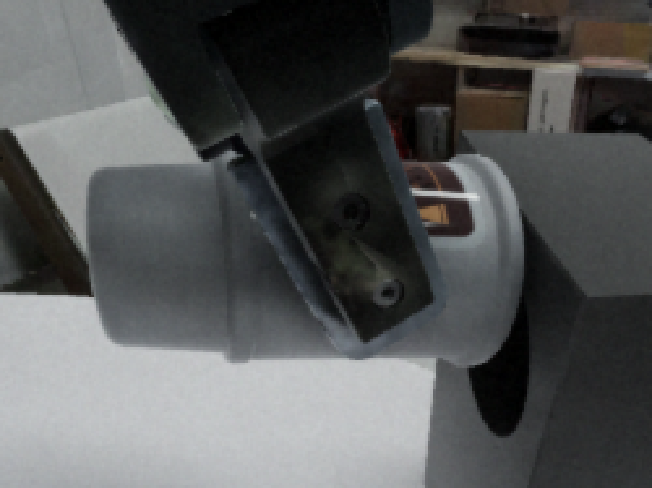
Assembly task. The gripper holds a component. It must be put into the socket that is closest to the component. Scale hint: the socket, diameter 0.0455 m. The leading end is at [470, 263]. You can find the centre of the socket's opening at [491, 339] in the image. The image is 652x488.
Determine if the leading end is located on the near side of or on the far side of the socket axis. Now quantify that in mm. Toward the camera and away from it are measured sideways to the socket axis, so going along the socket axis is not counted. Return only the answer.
2.4 mm to the near side
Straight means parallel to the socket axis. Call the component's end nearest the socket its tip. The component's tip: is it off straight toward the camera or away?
Away, by 11°.
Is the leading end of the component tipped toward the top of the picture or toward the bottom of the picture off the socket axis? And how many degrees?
1° down
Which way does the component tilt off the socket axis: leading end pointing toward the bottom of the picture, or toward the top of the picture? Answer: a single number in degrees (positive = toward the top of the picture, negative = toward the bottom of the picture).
-1
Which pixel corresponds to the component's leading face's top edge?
[466, 158]
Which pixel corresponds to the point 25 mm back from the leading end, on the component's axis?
[360, 264]
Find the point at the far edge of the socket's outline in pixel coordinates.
[464, 335]
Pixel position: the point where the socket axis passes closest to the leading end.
[471, 340]
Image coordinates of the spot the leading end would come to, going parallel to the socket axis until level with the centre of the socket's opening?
[491, 263]
